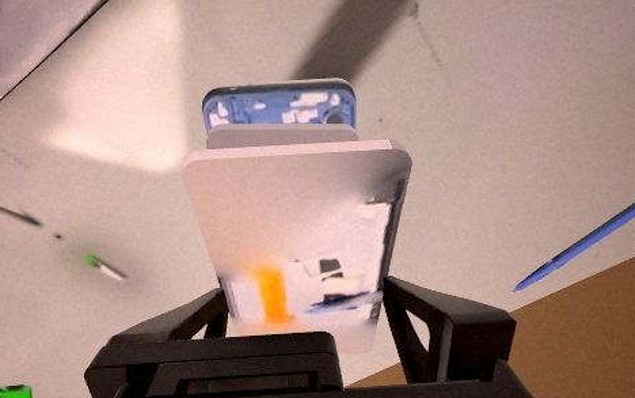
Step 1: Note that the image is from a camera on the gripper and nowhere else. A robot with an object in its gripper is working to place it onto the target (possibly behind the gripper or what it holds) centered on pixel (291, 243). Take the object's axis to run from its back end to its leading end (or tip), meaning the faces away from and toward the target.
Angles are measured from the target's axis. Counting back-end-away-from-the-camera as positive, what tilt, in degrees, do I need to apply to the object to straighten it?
-7 degrees

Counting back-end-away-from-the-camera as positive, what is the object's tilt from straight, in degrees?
7 degrees

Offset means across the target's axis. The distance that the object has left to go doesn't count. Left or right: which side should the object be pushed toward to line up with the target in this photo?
left

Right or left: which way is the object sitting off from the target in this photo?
right

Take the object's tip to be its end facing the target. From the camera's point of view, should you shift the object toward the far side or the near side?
The far side

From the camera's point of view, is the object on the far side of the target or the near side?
The near side
